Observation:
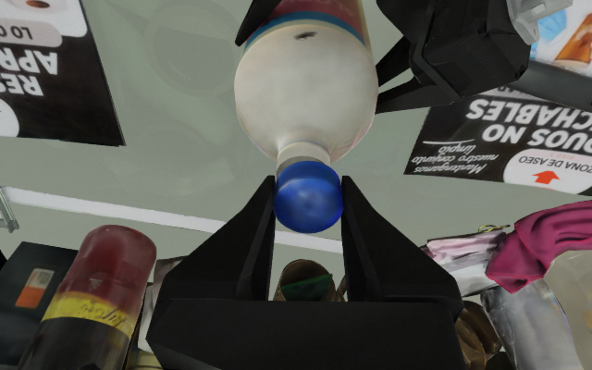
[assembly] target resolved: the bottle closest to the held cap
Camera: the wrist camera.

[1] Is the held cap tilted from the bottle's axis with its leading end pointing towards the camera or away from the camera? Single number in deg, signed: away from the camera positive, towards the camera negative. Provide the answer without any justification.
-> 8
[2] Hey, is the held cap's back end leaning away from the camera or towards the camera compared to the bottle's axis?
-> towards
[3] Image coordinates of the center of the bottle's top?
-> (303, 176)
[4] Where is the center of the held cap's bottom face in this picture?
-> (308, 187)
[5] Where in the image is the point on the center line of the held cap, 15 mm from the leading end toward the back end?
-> (307, 211)
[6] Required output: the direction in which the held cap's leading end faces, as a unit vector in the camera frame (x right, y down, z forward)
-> [0.03, -0.62, 0.78]
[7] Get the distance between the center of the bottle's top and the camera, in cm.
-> 17.2 cm
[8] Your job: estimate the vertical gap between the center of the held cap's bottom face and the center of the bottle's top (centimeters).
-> 0.7 cm
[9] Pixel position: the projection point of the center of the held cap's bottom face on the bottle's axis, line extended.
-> (302, 187)
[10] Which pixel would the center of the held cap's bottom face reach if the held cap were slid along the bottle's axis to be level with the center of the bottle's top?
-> (308, 176)
